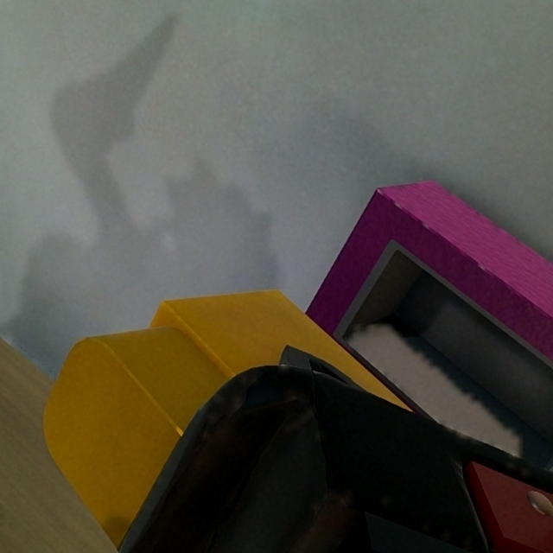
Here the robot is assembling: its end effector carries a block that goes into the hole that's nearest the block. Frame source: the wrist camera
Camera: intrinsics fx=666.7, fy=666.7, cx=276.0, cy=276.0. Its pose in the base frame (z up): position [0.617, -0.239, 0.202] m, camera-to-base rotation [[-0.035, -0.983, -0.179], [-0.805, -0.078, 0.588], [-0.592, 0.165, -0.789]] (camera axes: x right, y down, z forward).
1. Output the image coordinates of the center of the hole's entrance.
(458, 369)

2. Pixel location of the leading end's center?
(335, 422)

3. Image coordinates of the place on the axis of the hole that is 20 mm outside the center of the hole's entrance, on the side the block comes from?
(427, 392)

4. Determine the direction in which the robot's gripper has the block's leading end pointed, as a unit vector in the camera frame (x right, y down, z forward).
[0.59, -0.04, 0.80]

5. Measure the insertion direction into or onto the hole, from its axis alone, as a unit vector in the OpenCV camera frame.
[0.59, -0.16, 0.79]

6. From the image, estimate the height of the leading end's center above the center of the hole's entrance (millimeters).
40.3 mm

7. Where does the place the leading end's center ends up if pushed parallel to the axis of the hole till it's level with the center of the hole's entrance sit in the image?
(411, 373)

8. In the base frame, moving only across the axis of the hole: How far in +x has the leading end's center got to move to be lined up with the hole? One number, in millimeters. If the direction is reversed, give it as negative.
+3.3

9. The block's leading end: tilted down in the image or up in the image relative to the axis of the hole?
down

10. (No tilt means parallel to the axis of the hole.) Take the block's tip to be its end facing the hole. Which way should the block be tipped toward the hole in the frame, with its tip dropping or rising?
rising

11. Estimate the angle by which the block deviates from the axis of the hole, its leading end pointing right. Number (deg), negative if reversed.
+0.4

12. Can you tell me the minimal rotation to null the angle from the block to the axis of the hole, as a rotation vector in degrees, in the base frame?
[0, -7, 0]

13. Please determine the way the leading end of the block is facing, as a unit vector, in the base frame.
[-0.12, 0.00, -0.99]

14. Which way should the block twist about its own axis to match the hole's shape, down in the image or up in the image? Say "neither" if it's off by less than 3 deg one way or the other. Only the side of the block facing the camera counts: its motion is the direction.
neither

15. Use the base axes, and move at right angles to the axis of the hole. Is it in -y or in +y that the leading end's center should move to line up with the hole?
-y

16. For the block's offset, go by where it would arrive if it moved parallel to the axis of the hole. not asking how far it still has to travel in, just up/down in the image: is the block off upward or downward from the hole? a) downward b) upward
a

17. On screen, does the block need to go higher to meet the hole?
Yes

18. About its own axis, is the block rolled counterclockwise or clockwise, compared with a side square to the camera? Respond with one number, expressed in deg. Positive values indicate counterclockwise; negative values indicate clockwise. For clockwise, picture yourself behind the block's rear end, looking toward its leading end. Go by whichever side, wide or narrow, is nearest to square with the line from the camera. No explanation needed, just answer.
+27.6

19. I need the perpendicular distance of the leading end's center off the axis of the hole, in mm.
13.8 mm
